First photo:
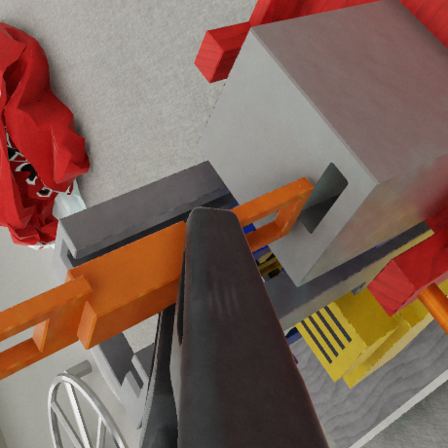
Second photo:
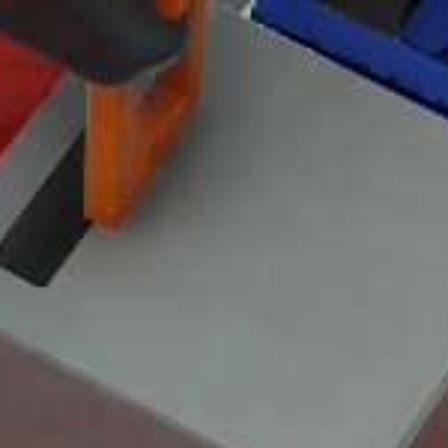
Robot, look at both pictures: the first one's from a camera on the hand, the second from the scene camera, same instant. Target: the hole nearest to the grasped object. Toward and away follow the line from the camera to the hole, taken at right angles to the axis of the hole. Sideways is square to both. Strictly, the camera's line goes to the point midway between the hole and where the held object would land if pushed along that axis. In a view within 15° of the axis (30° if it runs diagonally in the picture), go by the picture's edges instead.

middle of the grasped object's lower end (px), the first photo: [296, 205]
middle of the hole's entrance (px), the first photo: [320, 199]
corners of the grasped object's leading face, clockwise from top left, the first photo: [305, 175], [315, 186], [288, 234], [279, 223]
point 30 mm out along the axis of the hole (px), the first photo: [190, 255]
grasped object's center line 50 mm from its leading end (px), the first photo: [61, 318]
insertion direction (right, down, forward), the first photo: [0.77, -0.21, 0.61]
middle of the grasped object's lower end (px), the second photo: [142, 156]
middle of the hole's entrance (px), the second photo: [72, 197]
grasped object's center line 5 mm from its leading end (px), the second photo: [143, 117]
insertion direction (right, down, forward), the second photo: [-0.03, 0.49, 0.87]
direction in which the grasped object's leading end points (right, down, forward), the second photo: [-0.01, 0.51, 0.86]
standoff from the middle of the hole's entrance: 1 mm
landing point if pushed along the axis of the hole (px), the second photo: [141, 162]
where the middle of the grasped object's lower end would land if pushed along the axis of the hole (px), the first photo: [300, 204]

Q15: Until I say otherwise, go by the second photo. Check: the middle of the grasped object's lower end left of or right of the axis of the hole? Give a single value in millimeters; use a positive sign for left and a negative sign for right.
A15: -5

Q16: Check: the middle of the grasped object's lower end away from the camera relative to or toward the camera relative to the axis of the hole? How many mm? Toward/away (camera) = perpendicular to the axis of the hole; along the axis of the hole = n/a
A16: away, 4 mm

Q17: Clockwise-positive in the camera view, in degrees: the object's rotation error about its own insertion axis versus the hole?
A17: -4.2°

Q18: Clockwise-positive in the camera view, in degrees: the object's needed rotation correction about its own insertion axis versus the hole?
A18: 4.2°
